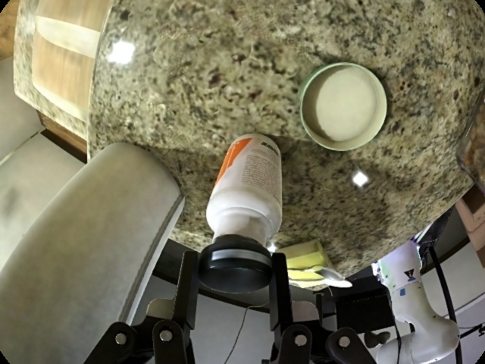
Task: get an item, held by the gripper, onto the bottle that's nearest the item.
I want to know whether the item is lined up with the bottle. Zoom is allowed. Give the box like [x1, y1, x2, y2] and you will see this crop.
[180, 200, 290, 310]
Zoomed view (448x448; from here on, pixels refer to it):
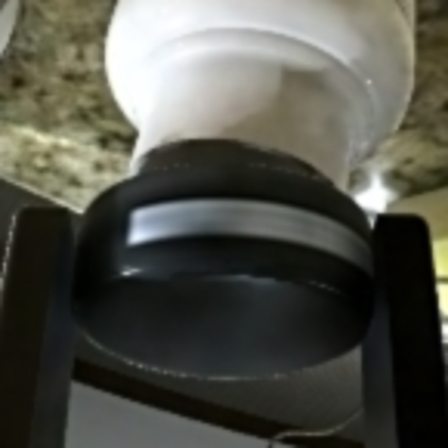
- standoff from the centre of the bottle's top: 6.4 mm
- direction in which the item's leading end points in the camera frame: [0.00, -0.64, 0.77]
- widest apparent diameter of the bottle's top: 220 px
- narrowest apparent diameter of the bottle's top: 114 px
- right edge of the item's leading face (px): [368, 245]
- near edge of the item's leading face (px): [240, 160]
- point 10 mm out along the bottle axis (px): [223, 264]
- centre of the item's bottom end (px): [225, 240]
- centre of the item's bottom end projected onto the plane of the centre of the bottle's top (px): [232, 202]
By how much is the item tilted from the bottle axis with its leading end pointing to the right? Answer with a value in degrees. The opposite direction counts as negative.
-8
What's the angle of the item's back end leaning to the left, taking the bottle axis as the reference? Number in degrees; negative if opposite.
-8
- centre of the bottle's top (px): [234, 203]
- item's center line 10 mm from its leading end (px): [224, 304]
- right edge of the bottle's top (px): [344, 221]
